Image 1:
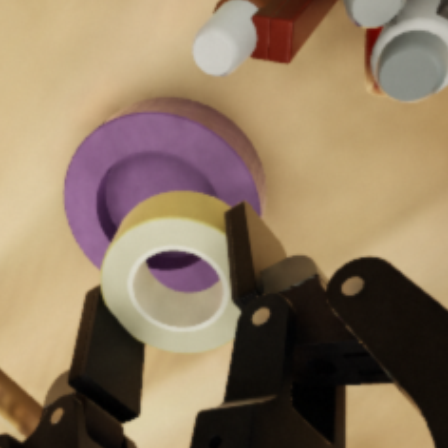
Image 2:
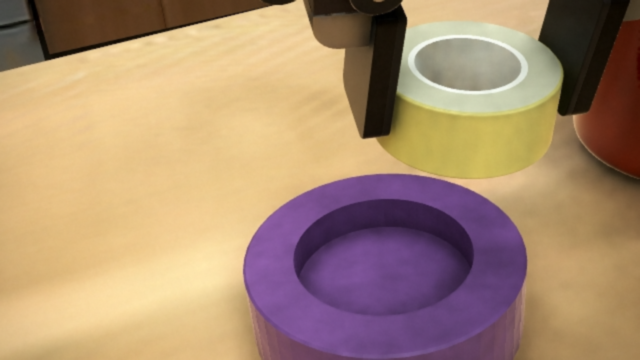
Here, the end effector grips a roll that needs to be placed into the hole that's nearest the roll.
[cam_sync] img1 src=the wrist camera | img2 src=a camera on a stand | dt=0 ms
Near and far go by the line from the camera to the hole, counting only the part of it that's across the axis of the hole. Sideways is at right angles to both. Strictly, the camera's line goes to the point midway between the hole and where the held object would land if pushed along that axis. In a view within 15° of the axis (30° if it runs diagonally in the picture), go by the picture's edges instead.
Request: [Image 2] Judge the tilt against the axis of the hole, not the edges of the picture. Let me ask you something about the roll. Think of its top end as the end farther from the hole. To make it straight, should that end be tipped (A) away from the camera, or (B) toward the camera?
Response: A
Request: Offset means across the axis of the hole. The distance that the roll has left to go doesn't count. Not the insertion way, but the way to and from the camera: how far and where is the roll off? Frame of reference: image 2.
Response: 1.3 mm too close to the camera
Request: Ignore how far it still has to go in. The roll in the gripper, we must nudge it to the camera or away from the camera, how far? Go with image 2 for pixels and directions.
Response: Away from the camera, 1.3 mm.
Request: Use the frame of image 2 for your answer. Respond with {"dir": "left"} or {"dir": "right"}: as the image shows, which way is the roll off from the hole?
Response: {"dir": "right"}
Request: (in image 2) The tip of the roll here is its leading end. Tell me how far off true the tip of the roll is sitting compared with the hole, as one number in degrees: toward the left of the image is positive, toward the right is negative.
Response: 5°
